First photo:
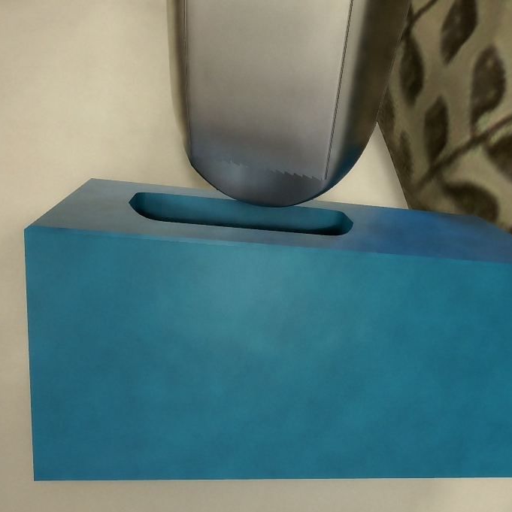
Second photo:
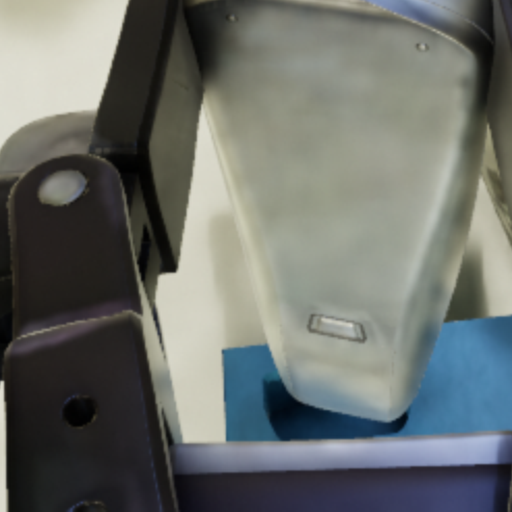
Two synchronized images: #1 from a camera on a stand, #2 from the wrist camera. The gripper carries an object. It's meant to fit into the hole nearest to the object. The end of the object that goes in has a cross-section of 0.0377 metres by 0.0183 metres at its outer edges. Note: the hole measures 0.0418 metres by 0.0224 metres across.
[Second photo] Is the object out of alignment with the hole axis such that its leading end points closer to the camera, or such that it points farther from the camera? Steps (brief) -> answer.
Leading end at (350, 397)
50 mm back along its center line: (347, 324)
If it were straight, that would be at (347, 305)
The difference has a component of 18.8 px closer to the camera
At about 3.87 px/mm, that's 18.8 / 3.87 = 4.9 mm
Its tail end leans asin(4.9 / 50) = 6° that way, so its leading end points farther from the camera
Final answer: Farther
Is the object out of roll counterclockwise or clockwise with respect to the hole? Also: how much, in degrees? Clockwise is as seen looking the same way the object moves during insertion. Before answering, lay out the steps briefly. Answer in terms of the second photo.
Across its leading end, its midline runs from (324, 391) to (376, 402)
Matched to the hole, that would run from (323, 400) to (376, 393)
So it's rolled about 20° clockwise
Final answer: 20 degrees clockwise
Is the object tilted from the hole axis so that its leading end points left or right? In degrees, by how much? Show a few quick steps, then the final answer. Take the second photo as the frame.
Leading end at (350, 397)
50 mm back along its center line: (347, 324)
If it were straight, that would be at (347, 305)
The difference has a component of 1.1 px left
At about 4.28 px/mm, that's 1.1 / 4.28 = 0.3 mm
Its tail end leans asin(0.3 / 50) = 0° that way
Final answer: 0 degrees
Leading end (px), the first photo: (263, 199)
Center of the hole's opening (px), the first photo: (245, 213)
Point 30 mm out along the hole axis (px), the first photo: (261, 40)
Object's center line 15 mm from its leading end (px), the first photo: (271, 116)
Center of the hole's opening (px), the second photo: (338, 400)
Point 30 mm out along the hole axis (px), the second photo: (336, 349)
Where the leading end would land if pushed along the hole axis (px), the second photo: (350, 401)
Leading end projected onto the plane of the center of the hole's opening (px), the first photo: (262, 215)
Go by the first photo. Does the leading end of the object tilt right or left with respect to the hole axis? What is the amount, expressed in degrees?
0 degrees
